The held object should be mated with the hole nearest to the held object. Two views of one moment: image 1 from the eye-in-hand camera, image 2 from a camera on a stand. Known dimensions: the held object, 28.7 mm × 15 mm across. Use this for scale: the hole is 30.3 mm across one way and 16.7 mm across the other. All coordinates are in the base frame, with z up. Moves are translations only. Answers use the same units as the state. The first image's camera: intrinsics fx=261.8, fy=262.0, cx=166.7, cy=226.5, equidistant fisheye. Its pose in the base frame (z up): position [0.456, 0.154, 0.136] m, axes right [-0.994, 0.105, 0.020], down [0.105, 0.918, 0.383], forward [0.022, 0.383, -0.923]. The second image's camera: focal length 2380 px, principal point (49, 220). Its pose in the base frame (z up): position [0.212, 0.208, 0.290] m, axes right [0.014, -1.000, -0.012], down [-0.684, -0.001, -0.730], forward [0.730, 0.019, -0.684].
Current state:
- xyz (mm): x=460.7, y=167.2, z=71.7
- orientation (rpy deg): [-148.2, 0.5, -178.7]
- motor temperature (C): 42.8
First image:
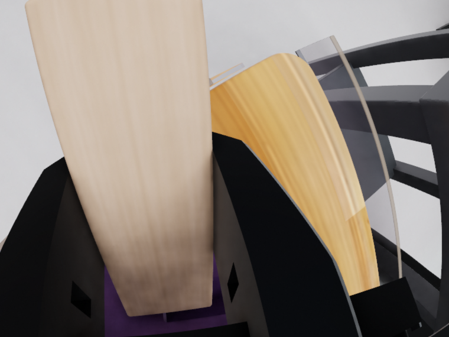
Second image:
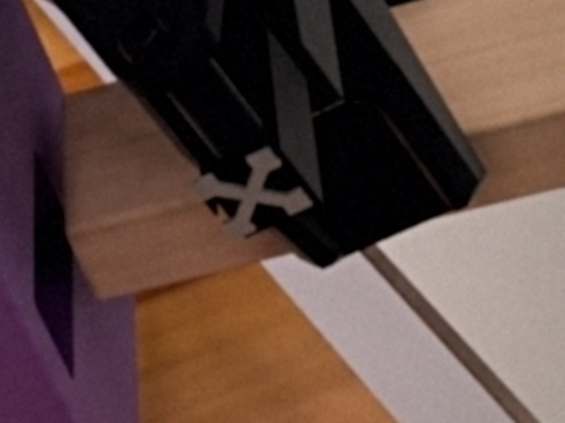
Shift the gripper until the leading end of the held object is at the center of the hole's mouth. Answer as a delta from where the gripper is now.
x=-12.7, y=3.2, z=-0.8
